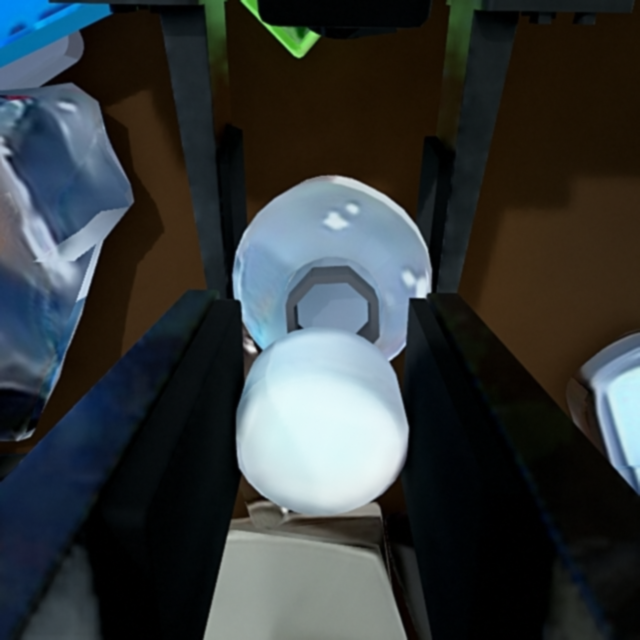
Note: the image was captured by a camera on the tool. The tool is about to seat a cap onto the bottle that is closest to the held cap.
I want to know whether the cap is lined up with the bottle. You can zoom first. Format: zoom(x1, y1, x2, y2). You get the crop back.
zoom(160, 230, 450, 520)
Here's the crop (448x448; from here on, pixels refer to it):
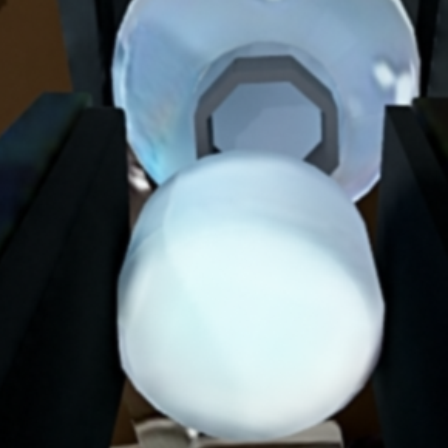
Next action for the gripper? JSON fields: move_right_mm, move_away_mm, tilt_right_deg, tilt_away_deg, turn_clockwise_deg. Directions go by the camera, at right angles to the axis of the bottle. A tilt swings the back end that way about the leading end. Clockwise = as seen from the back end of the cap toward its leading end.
{"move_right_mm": 1.8, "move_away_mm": -5.6, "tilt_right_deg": 1, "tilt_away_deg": -5, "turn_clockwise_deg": 0}
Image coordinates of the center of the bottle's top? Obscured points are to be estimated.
(267, 141)
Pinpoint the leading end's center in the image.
(250, 261)
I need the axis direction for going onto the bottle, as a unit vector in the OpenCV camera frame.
[0.01, -0.26, 0.96]
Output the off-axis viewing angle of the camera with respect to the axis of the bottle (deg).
15.5°
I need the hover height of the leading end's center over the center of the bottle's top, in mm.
20.5 mm
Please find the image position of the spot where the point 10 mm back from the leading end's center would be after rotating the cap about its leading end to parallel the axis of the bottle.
(249, 311)
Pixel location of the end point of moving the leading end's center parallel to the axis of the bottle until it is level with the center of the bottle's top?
(251, 189)
